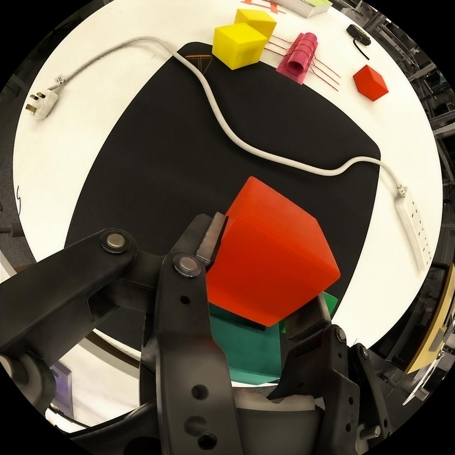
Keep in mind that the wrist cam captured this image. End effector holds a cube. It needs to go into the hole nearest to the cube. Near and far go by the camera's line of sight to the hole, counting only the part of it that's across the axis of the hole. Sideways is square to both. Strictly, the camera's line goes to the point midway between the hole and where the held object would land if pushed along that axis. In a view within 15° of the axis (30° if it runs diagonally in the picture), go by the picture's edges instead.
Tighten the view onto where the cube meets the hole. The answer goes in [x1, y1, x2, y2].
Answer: [130, 150, 350, 370]
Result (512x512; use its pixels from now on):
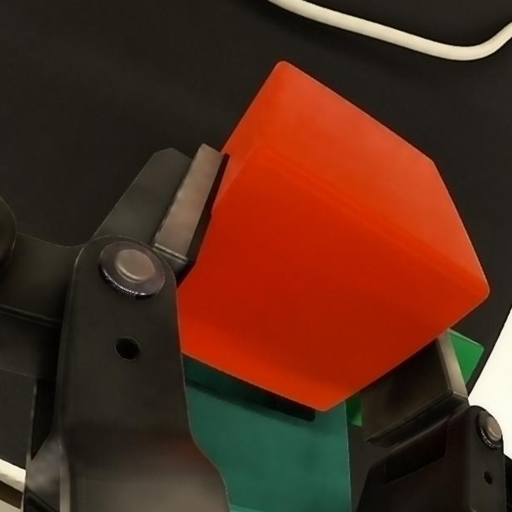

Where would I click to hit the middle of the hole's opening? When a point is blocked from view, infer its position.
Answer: (242, 322)

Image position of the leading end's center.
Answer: (250, 299)

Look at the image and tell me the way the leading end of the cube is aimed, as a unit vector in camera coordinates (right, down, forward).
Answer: [-0.48, 0.71, 0.52]

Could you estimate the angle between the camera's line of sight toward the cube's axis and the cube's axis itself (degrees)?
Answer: 48

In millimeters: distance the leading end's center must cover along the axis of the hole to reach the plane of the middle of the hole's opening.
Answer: 13.6 mm

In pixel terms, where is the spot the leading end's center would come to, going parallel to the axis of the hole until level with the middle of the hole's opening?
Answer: (225, 328)

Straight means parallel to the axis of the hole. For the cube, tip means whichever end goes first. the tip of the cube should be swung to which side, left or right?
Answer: right

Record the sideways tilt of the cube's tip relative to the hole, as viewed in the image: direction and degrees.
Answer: Left, 3°

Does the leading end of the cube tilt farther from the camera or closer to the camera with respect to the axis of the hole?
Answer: Farther

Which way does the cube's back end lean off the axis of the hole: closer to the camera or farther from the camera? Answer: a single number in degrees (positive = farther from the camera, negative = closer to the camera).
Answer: -3

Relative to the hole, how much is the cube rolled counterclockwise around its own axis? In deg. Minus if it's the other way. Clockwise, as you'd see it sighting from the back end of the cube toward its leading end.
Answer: -2

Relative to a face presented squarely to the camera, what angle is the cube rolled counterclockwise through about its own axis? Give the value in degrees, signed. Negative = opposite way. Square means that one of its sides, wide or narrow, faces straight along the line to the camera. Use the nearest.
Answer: 23

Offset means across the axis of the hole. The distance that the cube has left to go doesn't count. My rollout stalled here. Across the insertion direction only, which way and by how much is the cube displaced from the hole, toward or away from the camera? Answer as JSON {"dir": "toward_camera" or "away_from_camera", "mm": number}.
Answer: {"dir": "toward_camera", "mm": 6.3}

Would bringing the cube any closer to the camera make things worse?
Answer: Yes
